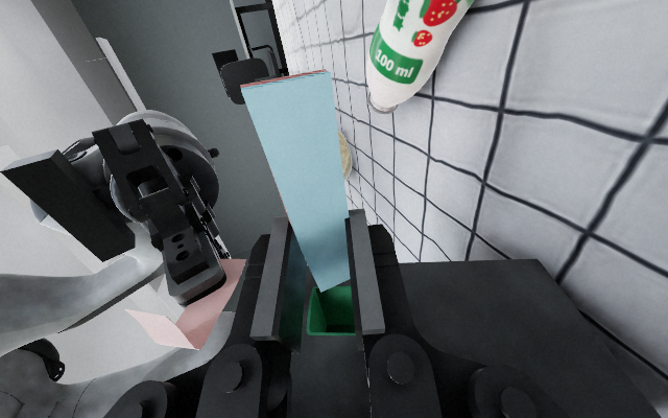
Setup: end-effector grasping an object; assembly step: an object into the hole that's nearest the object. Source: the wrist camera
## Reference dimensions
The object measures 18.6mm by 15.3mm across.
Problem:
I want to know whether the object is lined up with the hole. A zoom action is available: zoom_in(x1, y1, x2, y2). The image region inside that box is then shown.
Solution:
zoom_in(120, 78, 460, 418)
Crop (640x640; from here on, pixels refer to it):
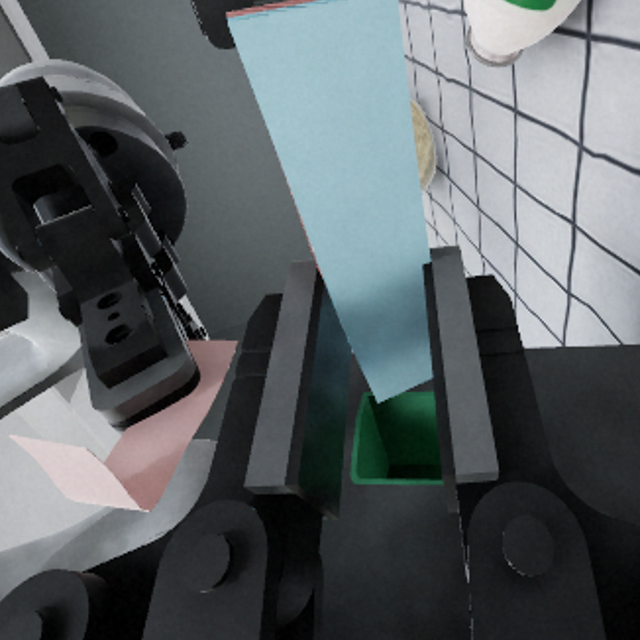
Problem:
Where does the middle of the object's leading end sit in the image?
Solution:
(398, 358)
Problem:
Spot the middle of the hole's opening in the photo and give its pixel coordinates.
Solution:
(407, 434)
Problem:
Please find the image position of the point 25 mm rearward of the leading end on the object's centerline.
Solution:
(383, 293)
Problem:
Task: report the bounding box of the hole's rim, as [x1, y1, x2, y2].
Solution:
[352, 394, 459, 480]
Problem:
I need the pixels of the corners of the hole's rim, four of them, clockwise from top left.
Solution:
(364, 396), (456, 394), (459, 480), (352, 478)
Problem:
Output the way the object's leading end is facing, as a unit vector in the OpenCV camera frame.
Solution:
[0.11, 0.67, 0.73]
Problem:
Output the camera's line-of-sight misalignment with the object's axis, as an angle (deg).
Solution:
29
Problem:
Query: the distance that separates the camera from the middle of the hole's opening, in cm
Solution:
11.6 cm
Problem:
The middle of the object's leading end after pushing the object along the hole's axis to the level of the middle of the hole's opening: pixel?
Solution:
(409, 407)
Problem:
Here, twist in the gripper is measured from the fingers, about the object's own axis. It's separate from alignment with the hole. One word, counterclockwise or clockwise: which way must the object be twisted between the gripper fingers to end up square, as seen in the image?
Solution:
clockwise
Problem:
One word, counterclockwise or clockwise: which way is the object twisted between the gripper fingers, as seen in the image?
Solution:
counterclockwise
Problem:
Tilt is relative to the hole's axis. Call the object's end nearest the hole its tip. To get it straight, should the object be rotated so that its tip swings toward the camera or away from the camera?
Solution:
Toward the camera
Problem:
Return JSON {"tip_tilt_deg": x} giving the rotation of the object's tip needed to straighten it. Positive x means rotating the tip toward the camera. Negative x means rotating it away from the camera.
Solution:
{"tip_tilt_deg": 9}
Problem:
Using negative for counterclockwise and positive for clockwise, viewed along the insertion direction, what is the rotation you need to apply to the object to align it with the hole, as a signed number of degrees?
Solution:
+26°
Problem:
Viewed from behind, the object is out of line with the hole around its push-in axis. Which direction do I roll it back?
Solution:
Clockwise
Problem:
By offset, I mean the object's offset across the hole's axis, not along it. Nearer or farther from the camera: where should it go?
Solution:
nearer
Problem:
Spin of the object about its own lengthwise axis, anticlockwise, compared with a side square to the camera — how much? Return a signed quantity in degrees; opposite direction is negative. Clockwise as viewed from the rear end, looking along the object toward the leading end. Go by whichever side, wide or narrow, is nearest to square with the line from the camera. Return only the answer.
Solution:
11
